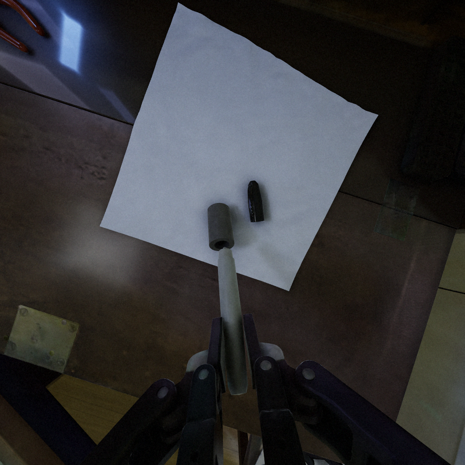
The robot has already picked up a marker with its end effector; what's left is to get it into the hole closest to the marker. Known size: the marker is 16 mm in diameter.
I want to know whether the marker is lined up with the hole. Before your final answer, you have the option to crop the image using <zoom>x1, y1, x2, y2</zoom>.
<zoom>160, 220, 280, 340</zoom>
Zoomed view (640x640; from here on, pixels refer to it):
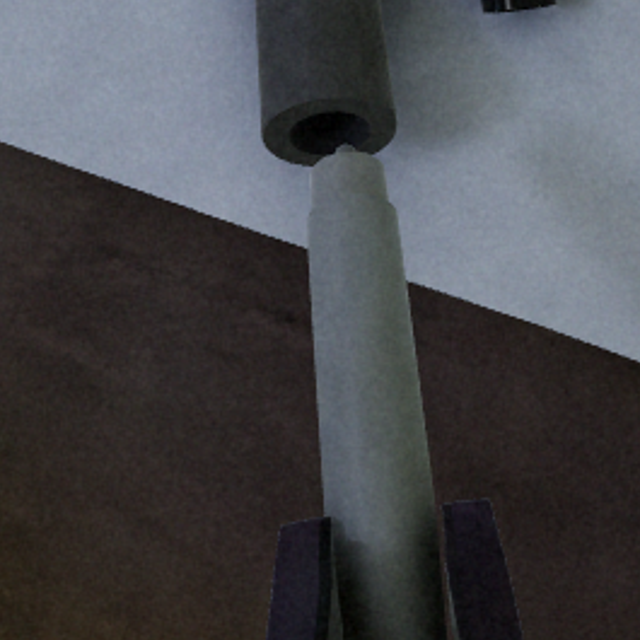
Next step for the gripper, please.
Swing the marker's tail end 7.8° farther from the camera, pivoting on its leading end. Shift the marker 2.7 mm left and 10.6 mm farther from the camera. Then slide it straight in.
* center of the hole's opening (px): (329, 134)
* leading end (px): (345, 146)
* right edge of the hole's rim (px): (371, 129)
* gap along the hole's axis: 9.2 mm
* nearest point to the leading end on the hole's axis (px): (333, 174)
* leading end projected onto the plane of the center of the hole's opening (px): (340, 104)
